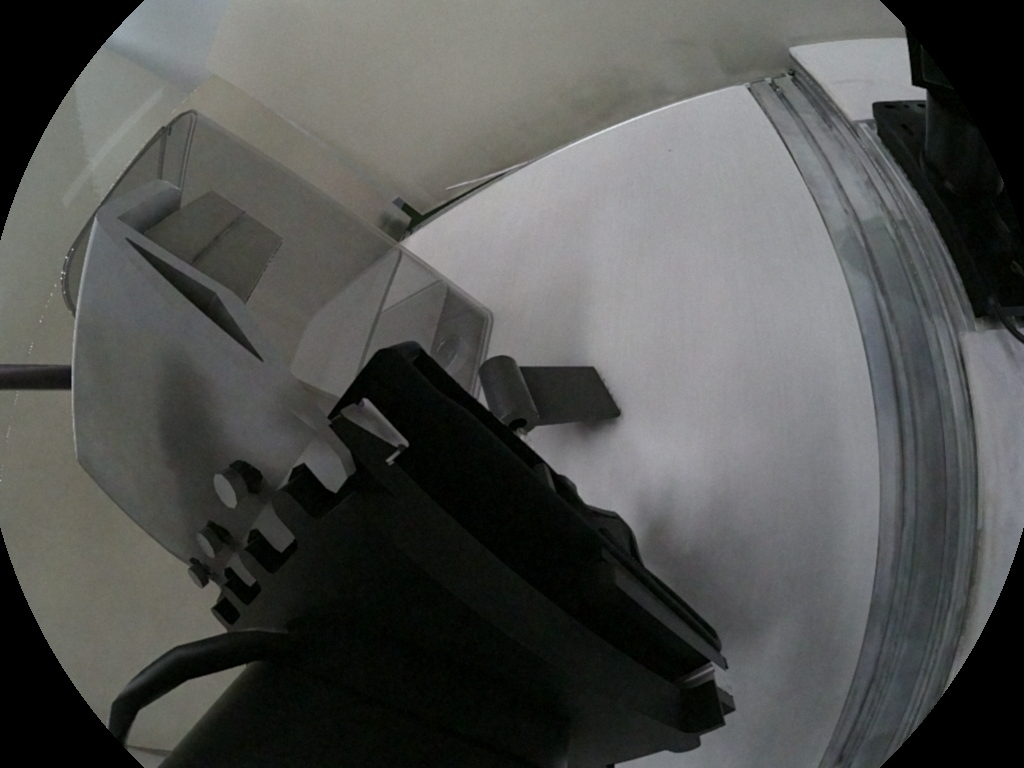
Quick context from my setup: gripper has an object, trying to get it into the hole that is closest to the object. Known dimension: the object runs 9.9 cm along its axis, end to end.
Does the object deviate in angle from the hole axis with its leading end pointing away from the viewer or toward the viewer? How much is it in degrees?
Away, 7°
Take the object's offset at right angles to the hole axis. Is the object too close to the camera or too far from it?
Too close
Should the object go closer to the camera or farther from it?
Farther
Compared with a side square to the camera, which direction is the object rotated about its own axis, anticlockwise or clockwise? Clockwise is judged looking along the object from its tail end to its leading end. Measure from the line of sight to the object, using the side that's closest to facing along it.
Clockwise
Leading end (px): [519, 428]
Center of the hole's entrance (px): [517, 424]
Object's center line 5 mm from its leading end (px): [522, 436]
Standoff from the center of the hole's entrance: 8.1 mm
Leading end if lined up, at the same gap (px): [521, 436]
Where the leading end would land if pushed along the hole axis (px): [515, 416]
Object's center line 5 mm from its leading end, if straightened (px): [522, 436]
